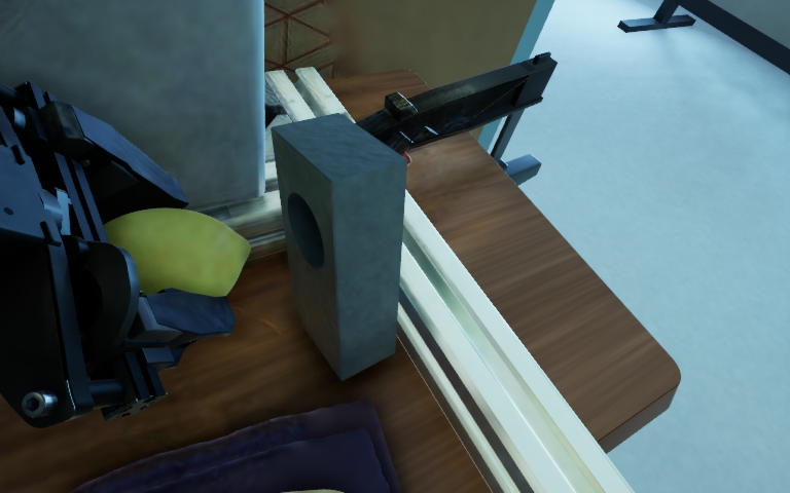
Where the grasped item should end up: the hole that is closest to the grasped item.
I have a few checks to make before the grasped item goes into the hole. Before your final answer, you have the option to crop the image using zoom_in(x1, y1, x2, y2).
zoom_in(70, 70, 360, 360)
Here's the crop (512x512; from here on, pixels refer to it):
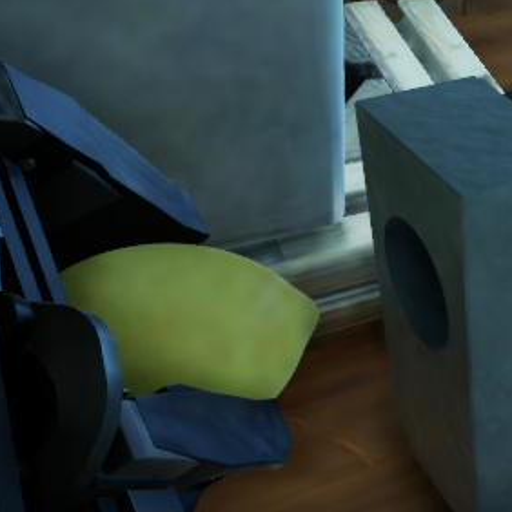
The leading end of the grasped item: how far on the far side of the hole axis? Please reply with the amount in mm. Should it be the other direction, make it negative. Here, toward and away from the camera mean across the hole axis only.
0.5
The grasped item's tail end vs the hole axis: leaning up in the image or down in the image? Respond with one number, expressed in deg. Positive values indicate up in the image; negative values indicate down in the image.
5
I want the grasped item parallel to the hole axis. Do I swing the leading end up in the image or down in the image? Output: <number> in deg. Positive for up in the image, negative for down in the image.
5
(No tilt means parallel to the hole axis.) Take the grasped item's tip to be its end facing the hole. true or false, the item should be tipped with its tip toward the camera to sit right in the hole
true
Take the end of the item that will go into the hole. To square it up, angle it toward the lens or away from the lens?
Toward the lens
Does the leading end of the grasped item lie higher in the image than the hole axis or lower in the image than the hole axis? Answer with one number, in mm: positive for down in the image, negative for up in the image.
-1.7
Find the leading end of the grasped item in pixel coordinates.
(317, 310)
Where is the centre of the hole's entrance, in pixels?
(415, 285)
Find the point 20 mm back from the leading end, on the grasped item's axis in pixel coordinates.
(225, 332)
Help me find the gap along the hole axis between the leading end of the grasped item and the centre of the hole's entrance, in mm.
23.1
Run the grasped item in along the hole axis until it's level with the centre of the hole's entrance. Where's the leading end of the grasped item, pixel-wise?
(412, 278)
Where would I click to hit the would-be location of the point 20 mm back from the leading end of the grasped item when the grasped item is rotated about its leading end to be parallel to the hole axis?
(224, 341)
